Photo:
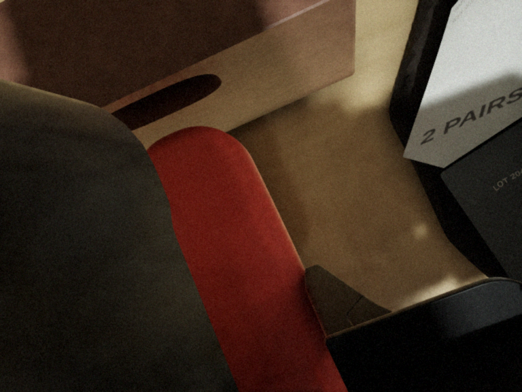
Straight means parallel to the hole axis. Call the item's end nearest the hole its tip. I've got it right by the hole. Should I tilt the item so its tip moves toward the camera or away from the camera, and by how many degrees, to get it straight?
Tip toward the camera, 3°
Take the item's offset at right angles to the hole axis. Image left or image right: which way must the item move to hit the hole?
Image left
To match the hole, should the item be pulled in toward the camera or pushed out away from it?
Pulled in
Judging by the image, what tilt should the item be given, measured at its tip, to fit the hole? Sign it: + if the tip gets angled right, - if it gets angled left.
-2°
